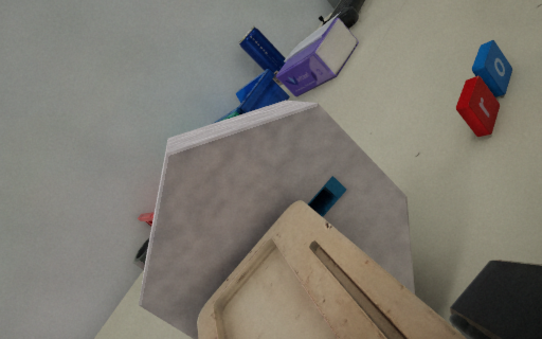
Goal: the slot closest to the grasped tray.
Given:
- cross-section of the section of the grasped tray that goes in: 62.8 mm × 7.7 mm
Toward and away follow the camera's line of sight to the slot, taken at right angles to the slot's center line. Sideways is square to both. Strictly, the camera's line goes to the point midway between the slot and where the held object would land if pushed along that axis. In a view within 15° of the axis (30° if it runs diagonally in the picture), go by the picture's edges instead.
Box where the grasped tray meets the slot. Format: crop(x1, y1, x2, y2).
crop(130, 59, 410, 339)
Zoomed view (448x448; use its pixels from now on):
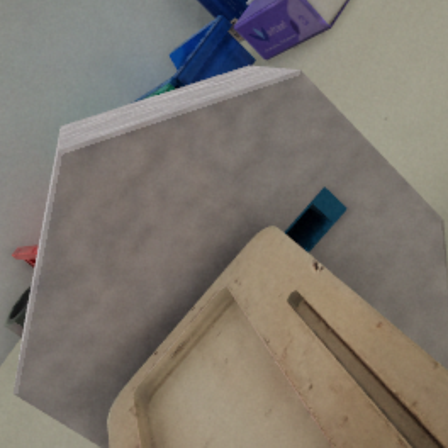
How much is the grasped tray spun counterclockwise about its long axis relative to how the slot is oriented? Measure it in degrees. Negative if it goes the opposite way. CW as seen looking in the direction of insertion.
1
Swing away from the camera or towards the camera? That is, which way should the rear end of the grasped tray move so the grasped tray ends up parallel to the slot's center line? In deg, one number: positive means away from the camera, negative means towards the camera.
1
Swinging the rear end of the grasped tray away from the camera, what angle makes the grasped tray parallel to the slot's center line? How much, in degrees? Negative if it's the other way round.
1
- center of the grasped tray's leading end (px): x=197, y=321
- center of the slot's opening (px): x=244, y=301
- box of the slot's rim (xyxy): [154, 203, 332, 398]
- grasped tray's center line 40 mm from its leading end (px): x=239, y=413
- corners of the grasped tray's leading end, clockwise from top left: x=260, y=227, x=281, y=245, x=135, y=414, x=112, y=399
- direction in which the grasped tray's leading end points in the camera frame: [-0.24, -0.19, 0.95]
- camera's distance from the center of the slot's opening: 15.8 cm
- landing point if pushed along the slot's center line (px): x=193, y=313
